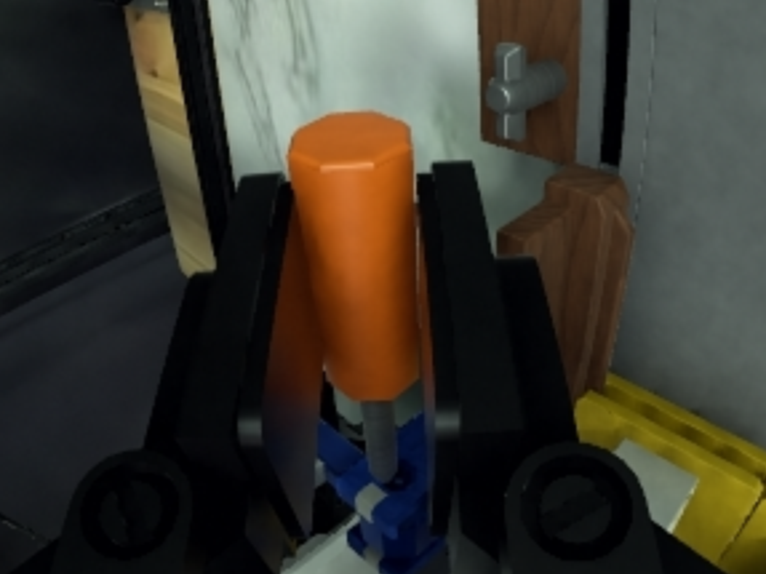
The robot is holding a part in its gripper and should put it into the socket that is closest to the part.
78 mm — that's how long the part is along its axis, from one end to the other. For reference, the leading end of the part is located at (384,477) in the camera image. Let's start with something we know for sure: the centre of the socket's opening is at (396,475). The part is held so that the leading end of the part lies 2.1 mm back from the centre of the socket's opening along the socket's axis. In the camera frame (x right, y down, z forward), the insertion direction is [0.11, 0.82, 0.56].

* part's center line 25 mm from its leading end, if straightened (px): (377,394)

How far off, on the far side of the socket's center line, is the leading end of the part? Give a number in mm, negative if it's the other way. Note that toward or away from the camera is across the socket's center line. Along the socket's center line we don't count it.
-1.8

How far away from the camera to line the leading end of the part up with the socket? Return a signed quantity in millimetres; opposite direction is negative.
+1.8
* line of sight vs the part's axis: 30.8°
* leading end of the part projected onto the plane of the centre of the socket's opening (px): (384,483)
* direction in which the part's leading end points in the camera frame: [0.11, 0.75, 0.65]
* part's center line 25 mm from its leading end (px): (377,406)
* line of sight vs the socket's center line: 37.3°

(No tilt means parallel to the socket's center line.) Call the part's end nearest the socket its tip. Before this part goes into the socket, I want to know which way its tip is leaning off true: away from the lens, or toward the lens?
Away from the lens

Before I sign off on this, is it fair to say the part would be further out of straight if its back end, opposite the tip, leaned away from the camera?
No
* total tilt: 6.5°
